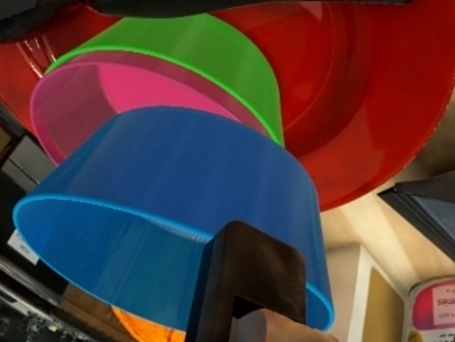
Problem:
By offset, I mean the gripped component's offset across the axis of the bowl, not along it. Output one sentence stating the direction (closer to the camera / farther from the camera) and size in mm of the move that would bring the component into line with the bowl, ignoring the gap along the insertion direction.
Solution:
Move it 9.6 mm farther from the camera.
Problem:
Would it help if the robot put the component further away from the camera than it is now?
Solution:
Yes
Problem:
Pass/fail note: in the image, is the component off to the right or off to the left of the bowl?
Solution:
Off to the right
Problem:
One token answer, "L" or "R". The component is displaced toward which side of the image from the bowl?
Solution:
R
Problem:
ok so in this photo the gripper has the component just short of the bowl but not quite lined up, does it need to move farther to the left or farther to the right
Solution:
farther to the left
